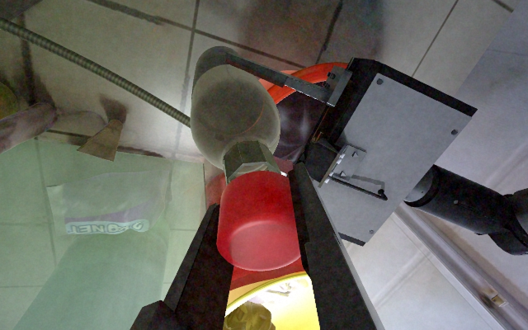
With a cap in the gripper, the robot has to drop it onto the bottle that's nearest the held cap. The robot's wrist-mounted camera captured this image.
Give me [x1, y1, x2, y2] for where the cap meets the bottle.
[160, 80, 320, 240]
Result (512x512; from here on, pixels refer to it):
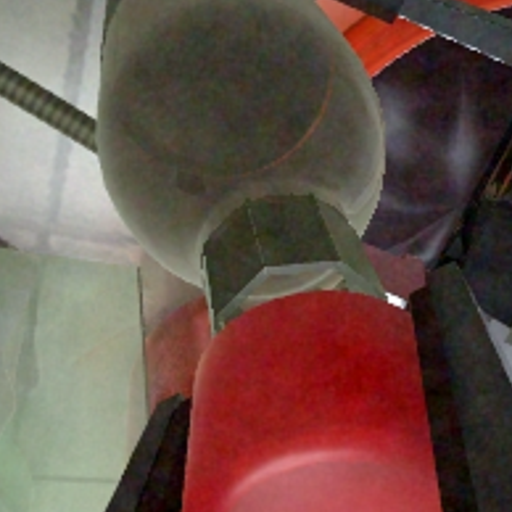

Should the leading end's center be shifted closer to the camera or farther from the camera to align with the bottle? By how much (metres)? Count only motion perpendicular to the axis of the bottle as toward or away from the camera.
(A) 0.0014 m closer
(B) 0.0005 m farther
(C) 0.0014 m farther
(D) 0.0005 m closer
C

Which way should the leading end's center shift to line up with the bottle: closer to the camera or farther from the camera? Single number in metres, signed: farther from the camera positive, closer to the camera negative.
0.0014

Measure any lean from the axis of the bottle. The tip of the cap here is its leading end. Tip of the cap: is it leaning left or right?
Right.
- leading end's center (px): (320, 379)
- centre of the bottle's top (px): (302, 336)
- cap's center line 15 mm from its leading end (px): (329, 474)
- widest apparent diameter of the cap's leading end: 241 px
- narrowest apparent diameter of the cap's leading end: 175 px
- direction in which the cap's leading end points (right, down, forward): [-0.08, -0.58, 0.81]
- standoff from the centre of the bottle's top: 0.0111 m
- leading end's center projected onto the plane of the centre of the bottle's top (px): (303, 328)
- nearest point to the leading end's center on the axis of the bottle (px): (319, 389)
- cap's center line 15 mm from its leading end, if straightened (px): (348, 468)
